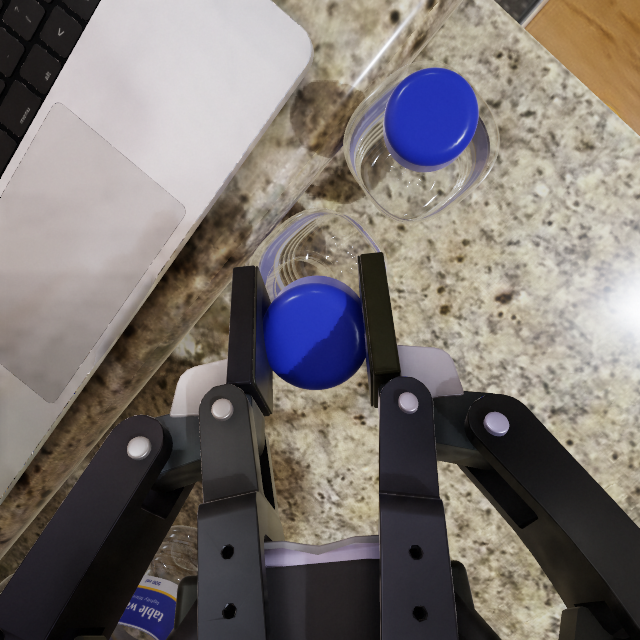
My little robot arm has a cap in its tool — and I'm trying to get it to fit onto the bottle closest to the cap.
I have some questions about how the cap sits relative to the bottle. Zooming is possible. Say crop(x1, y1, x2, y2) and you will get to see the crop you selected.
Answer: crop(230, 170, 450, 390)
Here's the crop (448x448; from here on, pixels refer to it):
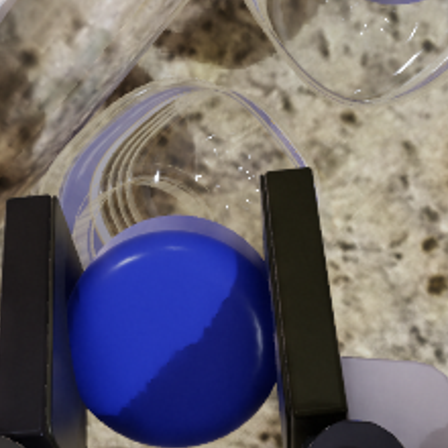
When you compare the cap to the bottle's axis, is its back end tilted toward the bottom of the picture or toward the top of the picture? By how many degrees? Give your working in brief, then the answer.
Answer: Leading end at (178, 316)
20 mm back along its center line: (170, 348)
If it were straight, that would be at (156, 347)
The difference has a component of 0.7 px toward the bottom of the picture
At about 7.33 px/mm, that's 0.7 / 7.33 = 0.1 mm
Its back end leans asin(0.1 / 20) = 0° that way
Answer: 0°
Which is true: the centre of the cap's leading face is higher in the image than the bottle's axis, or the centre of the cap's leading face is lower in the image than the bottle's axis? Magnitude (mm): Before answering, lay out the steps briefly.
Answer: Leading end at (178, 316), bottle at (136, 253)
Gap along the axis ≈ 31.1 mm
Pushed straight on, it lands at (203, 281)
Its miss has a component of 27.3 px toward the bottom of the picture
Scale that way ≈ 5.33 px/mm
Offset = 27.3 / 5.33 = 5.1 mm
Answer: Lower, 5.1 mm
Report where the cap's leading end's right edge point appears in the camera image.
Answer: (280, 317)
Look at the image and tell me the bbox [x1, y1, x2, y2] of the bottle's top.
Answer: [70, 184, 204, 319]
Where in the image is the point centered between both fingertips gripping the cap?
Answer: (166, 232)
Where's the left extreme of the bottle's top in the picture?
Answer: (69, 251)
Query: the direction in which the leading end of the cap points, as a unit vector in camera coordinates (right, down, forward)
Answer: [0.05, -0.20, 0.98]
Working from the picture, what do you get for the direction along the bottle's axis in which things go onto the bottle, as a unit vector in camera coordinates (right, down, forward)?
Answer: [0.14, -0.19, 0.97]
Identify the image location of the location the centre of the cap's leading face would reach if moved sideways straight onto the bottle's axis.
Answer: (98, 281)
